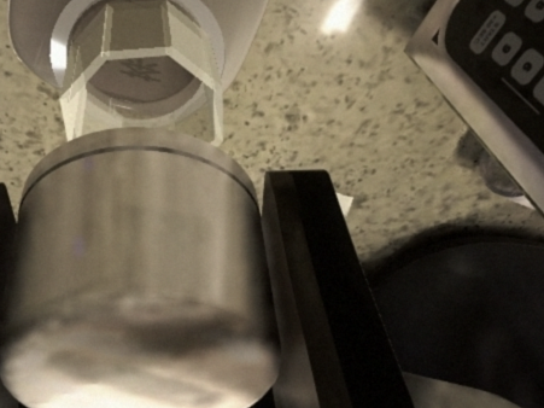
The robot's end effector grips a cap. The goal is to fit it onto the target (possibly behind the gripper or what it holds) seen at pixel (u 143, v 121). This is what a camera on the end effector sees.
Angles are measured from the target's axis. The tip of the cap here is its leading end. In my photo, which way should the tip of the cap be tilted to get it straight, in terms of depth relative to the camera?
Away from the camera
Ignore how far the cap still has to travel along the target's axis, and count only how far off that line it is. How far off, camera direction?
2 mm too far from the camera.
